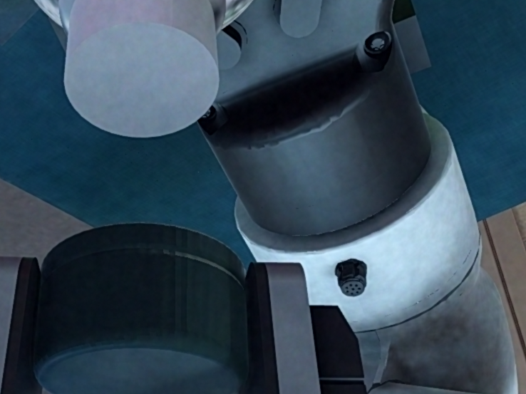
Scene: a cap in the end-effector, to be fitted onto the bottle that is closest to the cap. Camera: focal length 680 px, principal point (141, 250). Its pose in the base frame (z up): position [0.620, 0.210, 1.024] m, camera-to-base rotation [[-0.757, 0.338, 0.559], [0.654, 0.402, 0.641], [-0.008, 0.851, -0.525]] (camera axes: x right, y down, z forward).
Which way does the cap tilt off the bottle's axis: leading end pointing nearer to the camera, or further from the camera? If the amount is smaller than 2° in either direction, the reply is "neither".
neither
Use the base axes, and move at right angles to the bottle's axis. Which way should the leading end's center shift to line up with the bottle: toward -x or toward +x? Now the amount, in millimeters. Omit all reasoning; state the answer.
4 mm -x
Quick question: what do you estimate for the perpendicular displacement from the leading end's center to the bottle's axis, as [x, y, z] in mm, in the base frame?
[-4.0, -5.4, 0.0]
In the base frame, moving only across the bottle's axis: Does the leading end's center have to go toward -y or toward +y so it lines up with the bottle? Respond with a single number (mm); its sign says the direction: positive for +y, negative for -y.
-5
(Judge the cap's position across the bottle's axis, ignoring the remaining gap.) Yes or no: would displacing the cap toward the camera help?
Yes
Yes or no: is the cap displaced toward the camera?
No
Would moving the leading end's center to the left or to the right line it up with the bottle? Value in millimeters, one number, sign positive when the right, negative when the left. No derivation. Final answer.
-1
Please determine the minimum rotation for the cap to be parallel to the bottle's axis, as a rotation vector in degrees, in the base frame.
[0, -1, 0]
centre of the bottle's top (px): (141, 85)
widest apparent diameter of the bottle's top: 154 px
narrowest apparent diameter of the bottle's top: 113 px
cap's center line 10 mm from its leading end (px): (141, 335)
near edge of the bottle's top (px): (141, 22)
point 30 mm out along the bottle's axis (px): (139, 229)
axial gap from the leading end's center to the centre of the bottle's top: 34 mm
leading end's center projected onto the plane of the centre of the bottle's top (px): (144, 112)
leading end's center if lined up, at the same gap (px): (139, 254)
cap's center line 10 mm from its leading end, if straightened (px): (142, 335)
